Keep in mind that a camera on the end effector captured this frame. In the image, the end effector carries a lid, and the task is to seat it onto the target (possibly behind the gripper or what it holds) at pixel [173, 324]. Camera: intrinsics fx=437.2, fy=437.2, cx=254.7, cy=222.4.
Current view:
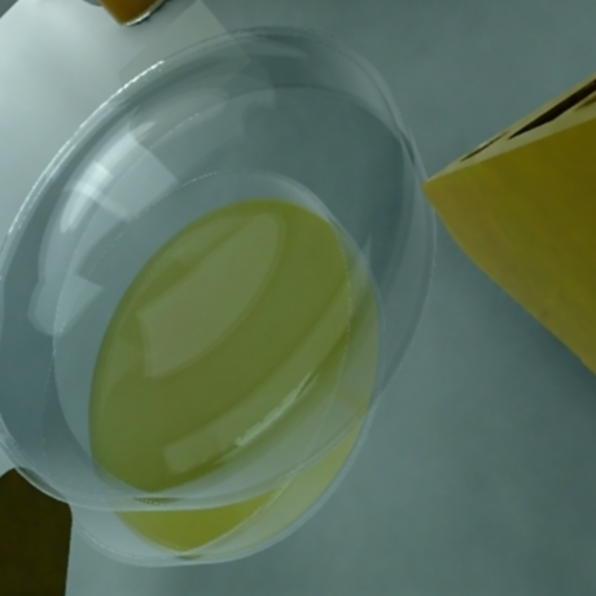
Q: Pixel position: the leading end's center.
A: [208, 252]
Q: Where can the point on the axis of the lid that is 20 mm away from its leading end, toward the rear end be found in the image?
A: [153, 212]
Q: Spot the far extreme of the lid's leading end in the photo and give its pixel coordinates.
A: [102, 199]
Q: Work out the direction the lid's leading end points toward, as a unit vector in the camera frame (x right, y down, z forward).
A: [0.48, 0.46, 0.74]
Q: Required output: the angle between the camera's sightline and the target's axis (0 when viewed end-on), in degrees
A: 48°
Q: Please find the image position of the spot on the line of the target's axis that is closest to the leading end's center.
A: [147, 311]
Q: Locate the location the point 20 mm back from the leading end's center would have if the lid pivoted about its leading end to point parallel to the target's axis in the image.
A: [150, 210]
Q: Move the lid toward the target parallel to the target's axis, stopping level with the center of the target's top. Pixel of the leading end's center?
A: [230, 269]
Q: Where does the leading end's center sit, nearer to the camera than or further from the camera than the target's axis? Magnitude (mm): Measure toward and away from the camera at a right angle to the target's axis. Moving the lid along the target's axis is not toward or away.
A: Nearer, 7 mm
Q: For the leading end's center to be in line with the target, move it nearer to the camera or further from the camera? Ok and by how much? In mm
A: Further, 7 mm
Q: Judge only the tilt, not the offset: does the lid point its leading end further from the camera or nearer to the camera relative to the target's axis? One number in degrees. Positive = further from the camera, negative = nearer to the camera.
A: +5
